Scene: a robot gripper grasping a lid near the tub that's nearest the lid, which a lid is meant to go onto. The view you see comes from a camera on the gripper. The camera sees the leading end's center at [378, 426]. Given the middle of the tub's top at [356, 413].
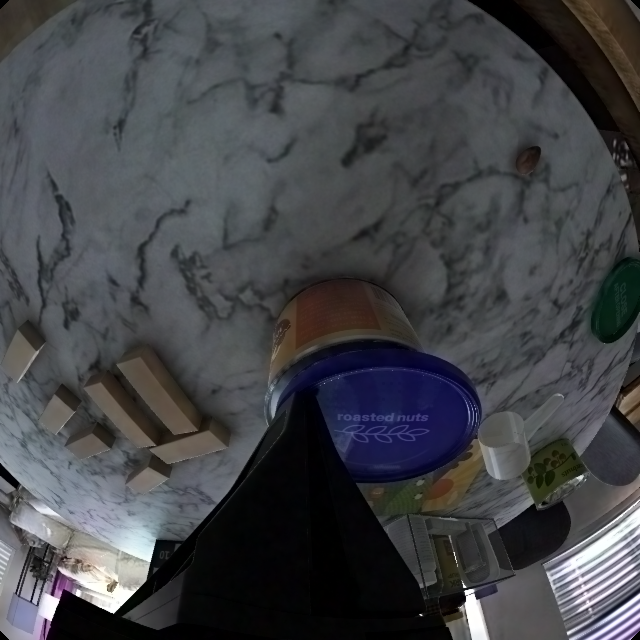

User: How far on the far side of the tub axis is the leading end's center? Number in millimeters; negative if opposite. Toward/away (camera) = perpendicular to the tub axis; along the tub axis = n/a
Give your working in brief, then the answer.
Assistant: Leading end at [378, 426], tub at [356, 413]
Gap along the axis ≈ 13.0 mm
Pushed straight on, it lands at [373, 404]
Its miss has a component of 5.2 px towards the camera
Scale that way ≈ 1.42 px/mm
Offset = 5.2 / 1.42 = 3.7 mm
=> -3.7

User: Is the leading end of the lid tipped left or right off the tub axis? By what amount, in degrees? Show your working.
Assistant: Leading end at [378, 426]
10 mm back along its center line: [379, 445]
If it were straight, that would be at [383, 444]
The difference has a component of 3.7 px left
At about 2.47 px/mm, that's 3.7 / 2.47 = 1.5 mm
Its back end leans asin(1.5 / 10) = 9° that way, so its leading end points right
=> Right, 9°

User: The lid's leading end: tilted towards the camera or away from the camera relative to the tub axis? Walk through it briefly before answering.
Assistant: Leading end at [378, 426]
10 mm back along its center line: [379, 445]
If it were straight, that would be at [383, 444]
The difference has a component of 0.4 px away from the camera
At about 1.35 px/mm, that's 0.4 / 1.35 = 0.3 mm
Its back end leans asin(0.3 / 10) = 2° that way, so its leading end points towards the camera
=> Towards
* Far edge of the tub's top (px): [367, 460]
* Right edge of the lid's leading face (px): [478, 410]
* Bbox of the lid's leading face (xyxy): [276, 347, 478, 472]
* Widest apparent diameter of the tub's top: 181 px
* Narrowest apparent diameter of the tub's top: 120 px
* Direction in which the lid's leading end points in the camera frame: [0.08, -0.56, 0.82]
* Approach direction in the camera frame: [-0.05, -0.51, 0.86]
